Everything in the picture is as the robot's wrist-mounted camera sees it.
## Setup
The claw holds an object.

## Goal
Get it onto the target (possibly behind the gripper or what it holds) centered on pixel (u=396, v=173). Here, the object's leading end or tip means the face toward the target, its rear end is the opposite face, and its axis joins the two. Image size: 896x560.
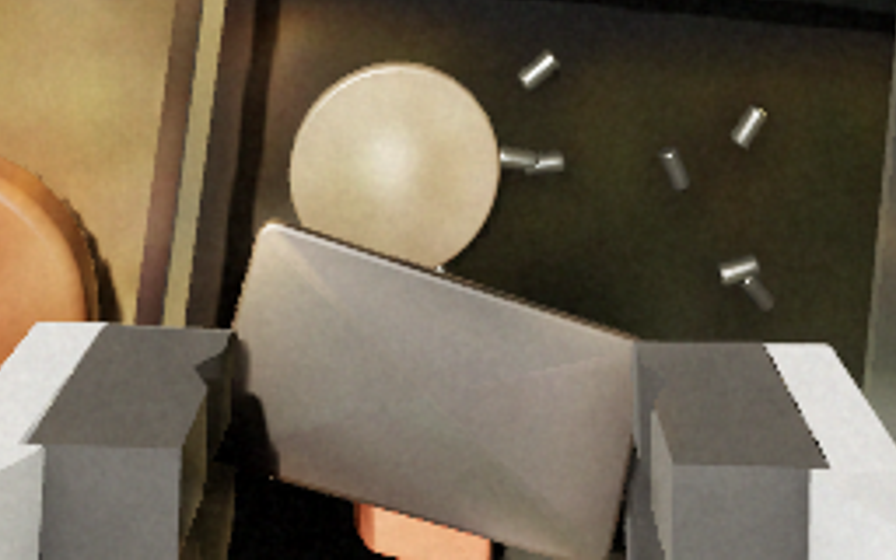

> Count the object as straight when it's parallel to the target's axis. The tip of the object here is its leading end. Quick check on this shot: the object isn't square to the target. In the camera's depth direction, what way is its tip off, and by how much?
Away from the camera, 15°

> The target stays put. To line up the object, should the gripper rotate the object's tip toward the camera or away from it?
Rotate the tip 15° toward the camera.

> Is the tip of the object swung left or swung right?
It's swung right.

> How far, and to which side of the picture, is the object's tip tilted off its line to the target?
4° to the right

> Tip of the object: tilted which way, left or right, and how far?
4° to the right

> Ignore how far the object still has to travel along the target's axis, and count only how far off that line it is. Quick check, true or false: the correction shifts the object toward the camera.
True

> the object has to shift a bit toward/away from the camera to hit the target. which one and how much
toward, 8 mm

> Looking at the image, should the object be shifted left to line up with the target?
Yes

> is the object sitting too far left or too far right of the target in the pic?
too far right
